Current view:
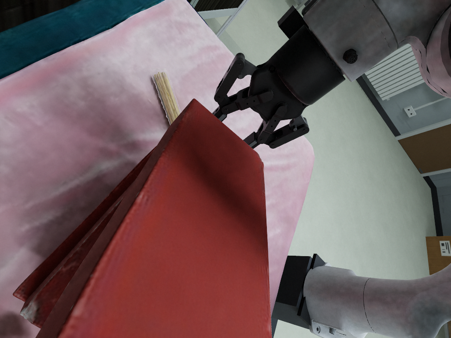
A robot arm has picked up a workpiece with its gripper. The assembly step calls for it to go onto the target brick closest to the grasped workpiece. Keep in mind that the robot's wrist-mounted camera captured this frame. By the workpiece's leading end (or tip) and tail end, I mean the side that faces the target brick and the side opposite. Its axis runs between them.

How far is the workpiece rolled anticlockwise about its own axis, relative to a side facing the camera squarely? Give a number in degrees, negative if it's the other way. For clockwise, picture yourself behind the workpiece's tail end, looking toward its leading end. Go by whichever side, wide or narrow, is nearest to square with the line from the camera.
+31.0
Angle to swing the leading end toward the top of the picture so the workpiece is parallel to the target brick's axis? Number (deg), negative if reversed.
+17.6
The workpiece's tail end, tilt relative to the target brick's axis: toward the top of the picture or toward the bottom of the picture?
Up
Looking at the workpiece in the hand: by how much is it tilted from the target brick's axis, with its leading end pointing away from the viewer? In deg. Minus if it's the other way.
-13.1
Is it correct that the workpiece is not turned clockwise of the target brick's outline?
Yes
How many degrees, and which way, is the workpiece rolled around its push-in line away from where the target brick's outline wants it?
6.9° counterclockwise.
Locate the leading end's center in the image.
[182, 225]
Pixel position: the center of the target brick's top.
[163, 228]
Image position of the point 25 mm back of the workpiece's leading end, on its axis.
[198, 214]
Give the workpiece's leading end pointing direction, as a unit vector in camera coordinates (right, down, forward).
[-0.67, 0.54, 0.52]
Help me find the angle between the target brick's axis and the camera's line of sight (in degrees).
21.5
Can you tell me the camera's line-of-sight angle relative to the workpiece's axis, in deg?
42.2
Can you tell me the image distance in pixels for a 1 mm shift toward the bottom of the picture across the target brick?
0.9
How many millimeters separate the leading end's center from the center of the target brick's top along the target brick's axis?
Hard to tell at this size: roughly 34 to 62 mm. A closer look would help.
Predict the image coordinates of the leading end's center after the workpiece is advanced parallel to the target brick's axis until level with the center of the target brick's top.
[162, 229]
